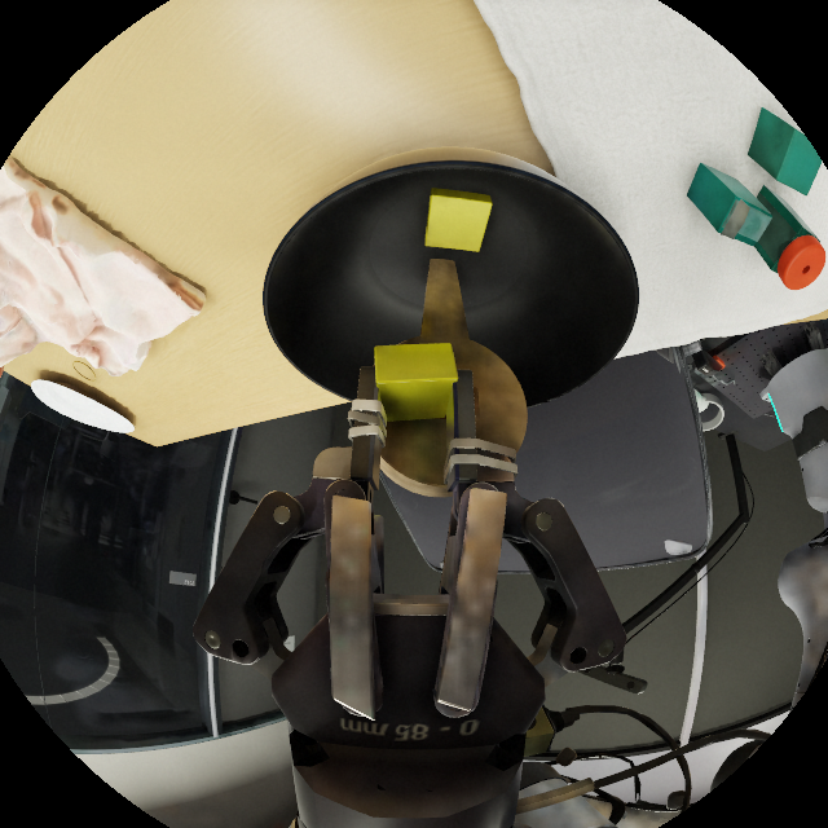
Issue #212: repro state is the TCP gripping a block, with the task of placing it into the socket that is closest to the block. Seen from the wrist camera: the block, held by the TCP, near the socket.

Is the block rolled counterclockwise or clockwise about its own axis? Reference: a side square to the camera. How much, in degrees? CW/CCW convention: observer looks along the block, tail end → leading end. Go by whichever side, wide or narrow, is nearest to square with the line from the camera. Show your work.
Across its leading end, its midline runs from [377, 405] to [442, 401]
Square to the camera, that would run from [377, 399] to [442, 408]
So it's rolled about 12° counterclockwise
So: Counterclockwise, 12°
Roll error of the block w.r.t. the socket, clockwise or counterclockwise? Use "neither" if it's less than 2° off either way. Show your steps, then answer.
Across its leading end, its midline runs from [377, 405] to [442, 401]
Matched to the socket, that would run from [377, 401] to [442, 405]
So it's rolled about 7° counterclockwise
So: Counterclockwise
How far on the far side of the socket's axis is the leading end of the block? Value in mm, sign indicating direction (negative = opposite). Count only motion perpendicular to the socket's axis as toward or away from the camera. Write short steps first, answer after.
Leading end at [410, 403], socket at [447, 401]
Gap along the axis ≈ 2.0 mm
Pushed straight in, it lands at [409, 405]
Its miss has a component of 13.3 px towards the camera
Scale that way ≈ 2.18 px/mm
Offset = 13.3 / 2.18 = 6.1 mm
So: -6.1
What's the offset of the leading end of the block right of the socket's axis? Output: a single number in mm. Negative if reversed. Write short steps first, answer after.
Leading end at [410, 403], socket at [447, 401]
Gap along the axis ≈ 2.0 mm
Pushed straight in, it lands at [409, 405]
Its miss has a component of 35.3 px left
Scale that way ≈ 2.43 px/mm
Offset = 35.3 / 2.43 = 14.5 mm
So: -14.5
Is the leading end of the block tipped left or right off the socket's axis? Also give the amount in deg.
Right, 1°
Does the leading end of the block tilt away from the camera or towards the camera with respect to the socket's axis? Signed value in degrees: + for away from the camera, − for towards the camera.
-2
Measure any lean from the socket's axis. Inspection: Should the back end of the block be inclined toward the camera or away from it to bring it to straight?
The back end should be inclined 2° toward the camera.
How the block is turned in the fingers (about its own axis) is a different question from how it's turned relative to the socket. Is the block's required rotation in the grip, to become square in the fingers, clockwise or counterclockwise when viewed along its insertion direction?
Clockwise
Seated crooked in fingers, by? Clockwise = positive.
-7°
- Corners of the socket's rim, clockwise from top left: [415, 383], [477, 387], [480, 421], [414, 417]
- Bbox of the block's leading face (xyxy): [376, 386, 445, 422]
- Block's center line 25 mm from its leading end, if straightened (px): [414, 371]
